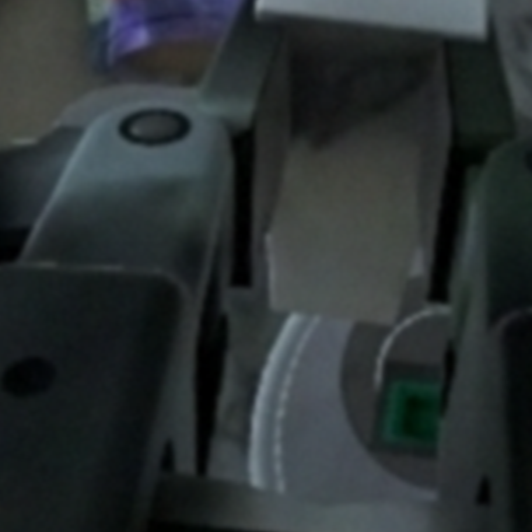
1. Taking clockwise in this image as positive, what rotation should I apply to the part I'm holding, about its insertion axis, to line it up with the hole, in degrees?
+5°
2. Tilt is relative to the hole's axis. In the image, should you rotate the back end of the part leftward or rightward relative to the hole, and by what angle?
Leftward, 19°
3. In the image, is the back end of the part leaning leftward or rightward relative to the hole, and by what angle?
Rightward, 19°
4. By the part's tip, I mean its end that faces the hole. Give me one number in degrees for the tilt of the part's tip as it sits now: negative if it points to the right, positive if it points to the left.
+19°
